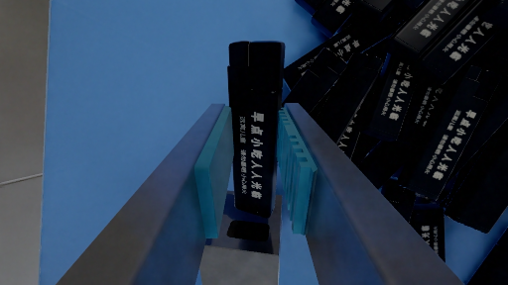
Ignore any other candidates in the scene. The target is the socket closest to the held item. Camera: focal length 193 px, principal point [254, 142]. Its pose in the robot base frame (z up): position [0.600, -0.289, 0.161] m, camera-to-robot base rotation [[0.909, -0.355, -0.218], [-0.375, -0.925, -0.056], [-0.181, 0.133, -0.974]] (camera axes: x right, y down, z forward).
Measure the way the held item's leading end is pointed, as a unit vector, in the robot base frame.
[-0.42, -0.85, -0.31]
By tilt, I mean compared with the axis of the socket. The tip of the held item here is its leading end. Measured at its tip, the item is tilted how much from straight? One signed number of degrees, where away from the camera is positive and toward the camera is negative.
+6°
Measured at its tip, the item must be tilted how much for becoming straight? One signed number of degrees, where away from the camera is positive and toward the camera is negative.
-6°
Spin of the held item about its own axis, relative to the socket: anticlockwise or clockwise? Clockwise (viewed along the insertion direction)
clockwise
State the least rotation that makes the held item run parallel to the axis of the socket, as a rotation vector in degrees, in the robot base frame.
[-5, 2, 2]
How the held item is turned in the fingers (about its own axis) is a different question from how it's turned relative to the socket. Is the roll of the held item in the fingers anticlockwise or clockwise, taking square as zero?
clockwise
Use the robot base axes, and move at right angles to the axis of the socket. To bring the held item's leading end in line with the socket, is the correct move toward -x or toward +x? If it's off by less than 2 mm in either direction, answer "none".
-x
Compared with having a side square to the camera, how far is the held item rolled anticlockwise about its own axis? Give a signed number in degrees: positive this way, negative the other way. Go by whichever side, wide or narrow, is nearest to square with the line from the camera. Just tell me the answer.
-22
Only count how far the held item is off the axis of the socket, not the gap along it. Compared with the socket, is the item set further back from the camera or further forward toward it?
Further back
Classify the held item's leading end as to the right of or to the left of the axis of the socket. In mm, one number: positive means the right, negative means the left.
3.5
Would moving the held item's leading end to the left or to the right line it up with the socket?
left
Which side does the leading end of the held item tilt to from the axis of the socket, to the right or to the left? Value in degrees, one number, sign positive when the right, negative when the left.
-1
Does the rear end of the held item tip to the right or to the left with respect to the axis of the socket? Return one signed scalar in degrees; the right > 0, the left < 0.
1
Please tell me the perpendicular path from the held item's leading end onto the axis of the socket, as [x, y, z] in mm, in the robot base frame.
[-2.6, -0.5, 6.8]
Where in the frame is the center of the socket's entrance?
[248, 230]
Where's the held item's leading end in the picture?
[254, 207]
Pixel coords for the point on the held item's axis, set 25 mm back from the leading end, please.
[254, 167]
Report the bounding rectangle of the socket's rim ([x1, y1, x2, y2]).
[225, 219, 269, 242]
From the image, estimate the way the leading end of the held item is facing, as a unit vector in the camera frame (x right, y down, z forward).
[0.00, 0.90, 0.44]
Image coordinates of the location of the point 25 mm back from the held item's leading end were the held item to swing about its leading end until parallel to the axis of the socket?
[254, 164]
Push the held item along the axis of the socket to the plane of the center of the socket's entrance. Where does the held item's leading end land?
[254, 220]
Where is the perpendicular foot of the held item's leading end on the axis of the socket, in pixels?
[248, 215]
